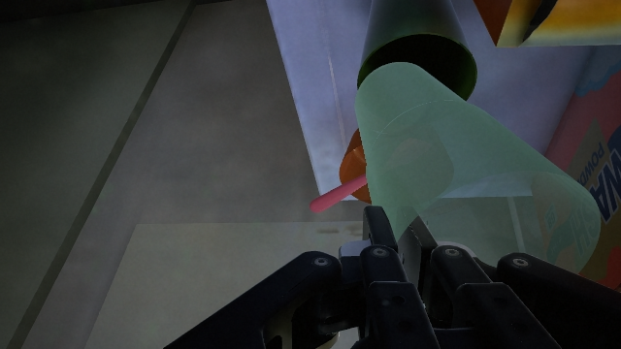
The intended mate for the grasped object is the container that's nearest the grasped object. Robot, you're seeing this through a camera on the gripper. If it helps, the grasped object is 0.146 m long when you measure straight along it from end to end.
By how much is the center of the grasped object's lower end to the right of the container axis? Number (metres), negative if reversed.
-0.0145
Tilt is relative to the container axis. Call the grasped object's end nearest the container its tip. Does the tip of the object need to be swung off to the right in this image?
Yes.
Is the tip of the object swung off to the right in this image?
No.
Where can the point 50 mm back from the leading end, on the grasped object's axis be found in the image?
(416, 136)
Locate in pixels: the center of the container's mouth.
(415, 83)
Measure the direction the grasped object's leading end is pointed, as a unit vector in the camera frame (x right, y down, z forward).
[-0.08, -0.55, 0.83]
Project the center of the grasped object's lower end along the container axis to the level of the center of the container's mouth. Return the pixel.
(393, 88)
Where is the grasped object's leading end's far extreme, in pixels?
(398, 133)
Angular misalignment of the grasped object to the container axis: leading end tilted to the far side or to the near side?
far side
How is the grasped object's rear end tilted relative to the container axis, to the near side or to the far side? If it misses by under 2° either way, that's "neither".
near side
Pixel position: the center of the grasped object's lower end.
(393, 100)
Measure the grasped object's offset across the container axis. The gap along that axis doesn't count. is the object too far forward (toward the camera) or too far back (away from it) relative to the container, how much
too far back, 2.1 mm
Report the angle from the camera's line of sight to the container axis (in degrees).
40°
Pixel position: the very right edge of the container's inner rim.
(475, 77)
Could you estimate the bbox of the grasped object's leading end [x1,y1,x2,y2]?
[354, 61, 433, 135]
